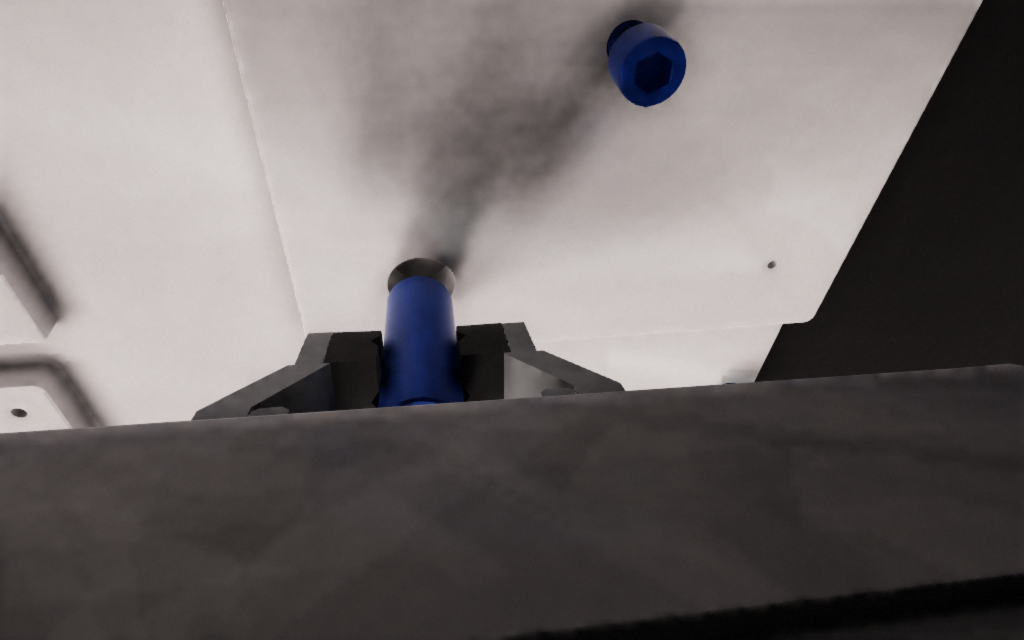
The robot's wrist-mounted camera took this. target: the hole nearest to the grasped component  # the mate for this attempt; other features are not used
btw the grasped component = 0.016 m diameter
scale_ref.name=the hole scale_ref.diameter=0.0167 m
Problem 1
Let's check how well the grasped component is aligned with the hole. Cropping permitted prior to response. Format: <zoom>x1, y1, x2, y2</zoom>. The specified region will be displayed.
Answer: <zoom>240, 150, 590, 500</zoom>
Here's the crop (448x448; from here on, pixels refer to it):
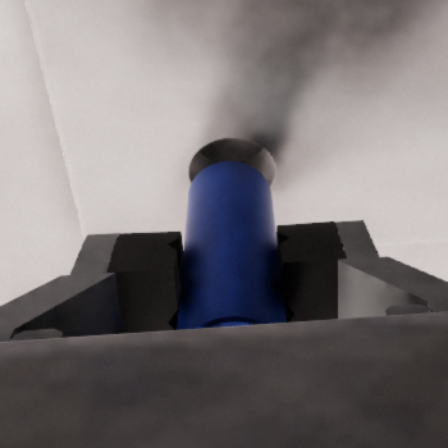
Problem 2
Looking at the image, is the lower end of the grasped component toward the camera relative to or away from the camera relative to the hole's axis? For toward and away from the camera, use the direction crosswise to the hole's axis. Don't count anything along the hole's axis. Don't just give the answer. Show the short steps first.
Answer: Leading end at [230, 197], hole at [232, 172]
Gap along the axis ≈ 5.6 mm
Pushed straight in, it lands at [229, 178]
Its miss has a component of 6.0 px away from the camera
Scale that way ≈ 3.89 px/mm
Offset = 6.0 / 3.89 = 1.5 mm
Answer: away
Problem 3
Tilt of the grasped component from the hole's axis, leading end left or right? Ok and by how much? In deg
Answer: right, 1°
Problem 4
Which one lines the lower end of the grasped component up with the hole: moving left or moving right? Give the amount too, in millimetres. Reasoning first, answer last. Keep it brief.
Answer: Leading end at [230, 197], hole at [232, 172]
Gap along the axis ≈ 5.6 mm
Pushed straight in, it lands at [229, 178]
Its miss has a component of 4.0 px left
Scale that way ≈ 5.08 px/mm
Offset = 4.0 / 5.08 = 0.8 mm
Answer: right, 0.8 mm
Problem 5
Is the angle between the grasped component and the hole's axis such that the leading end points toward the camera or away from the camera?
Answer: away
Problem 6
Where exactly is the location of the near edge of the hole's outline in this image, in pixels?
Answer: [230, 138]
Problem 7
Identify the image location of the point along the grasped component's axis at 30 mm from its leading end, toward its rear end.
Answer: [231, 286]
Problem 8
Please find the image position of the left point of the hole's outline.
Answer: [189, 175]
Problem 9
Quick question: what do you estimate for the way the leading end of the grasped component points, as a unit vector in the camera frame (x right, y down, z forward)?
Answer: [-0.14, -0.50, 0.85]
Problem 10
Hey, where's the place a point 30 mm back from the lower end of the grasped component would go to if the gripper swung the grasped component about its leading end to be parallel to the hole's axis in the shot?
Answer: [237, 315]
